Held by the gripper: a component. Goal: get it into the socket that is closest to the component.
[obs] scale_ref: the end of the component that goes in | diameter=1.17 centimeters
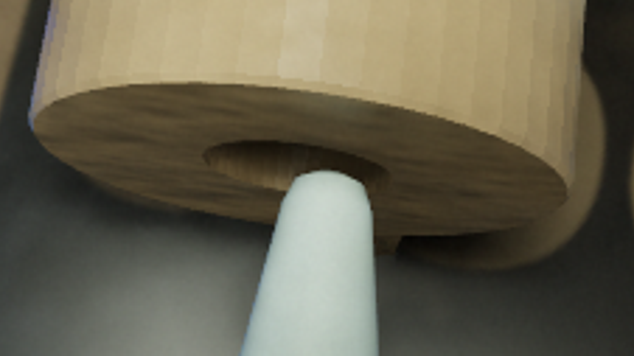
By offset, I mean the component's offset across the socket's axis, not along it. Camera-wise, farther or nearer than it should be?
Nearer

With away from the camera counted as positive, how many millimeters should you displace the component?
13 mm

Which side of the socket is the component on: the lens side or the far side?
the lens side

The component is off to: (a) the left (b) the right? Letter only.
b
